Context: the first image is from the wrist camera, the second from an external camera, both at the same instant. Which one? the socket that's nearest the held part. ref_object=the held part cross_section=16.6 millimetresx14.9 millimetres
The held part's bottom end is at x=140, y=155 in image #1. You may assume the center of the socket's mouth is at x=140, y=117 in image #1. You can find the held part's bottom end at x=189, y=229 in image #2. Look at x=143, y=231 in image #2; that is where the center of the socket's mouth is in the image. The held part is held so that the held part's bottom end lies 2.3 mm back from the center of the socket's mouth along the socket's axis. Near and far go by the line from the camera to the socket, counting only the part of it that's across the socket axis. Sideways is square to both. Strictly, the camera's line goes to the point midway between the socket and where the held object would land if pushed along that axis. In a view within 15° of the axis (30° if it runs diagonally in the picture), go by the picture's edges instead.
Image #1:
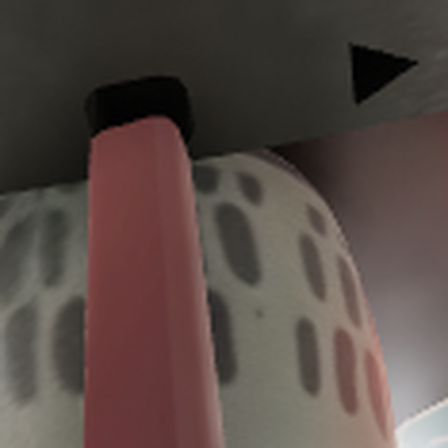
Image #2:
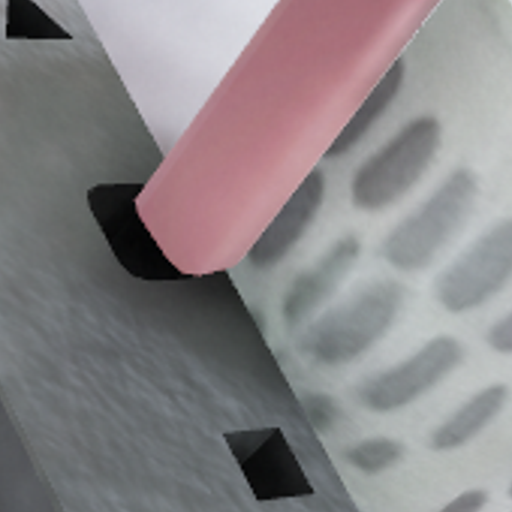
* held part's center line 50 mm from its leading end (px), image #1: x=150, y=359
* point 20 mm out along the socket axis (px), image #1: x=145, y=194
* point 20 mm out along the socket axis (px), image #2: x=214, y=151
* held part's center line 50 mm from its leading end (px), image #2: x=345, y=19
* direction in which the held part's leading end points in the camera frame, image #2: [-0.40, 0.61, 0.68]
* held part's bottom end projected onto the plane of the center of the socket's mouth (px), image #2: x=181, y=238
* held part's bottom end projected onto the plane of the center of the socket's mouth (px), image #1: x=139, y=147

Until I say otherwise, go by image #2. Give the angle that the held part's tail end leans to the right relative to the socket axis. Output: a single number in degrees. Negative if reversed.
-4

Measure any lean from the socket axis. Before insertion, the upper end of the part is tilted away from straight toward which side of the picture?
Left

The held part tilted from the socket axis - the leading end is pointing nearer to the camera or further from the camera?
further

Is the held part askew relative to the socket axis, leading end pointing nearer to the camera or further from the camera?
further

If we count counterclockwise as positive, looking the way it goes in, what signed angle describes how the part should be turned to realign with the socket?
-6°

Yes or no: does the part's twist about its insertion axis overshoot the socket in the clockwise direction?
No

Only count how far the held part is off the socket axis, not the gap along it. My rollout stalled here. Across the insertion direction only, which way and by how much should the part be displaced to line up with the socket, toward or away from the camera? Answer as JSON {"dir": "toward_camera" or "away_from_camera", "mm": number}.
{"dir": "toward_camera", "mm": 5.1}
